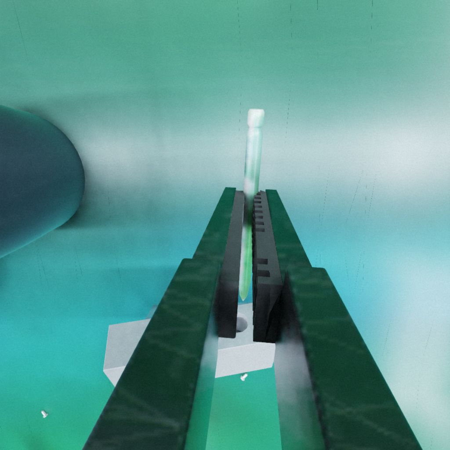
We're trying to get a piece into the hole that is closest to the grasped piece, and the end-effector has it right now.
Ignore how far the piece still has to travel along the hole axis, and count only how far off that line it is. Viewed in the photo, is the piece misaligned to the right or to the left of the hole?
Right

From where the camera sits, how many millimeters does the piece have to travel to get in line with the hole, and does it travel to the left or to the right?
1.6 mm, to the left

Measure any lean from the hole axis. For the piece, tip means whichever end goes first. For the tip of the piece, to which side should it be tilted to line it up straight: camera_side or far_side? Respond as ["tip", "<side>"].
["tip", "far_side"]
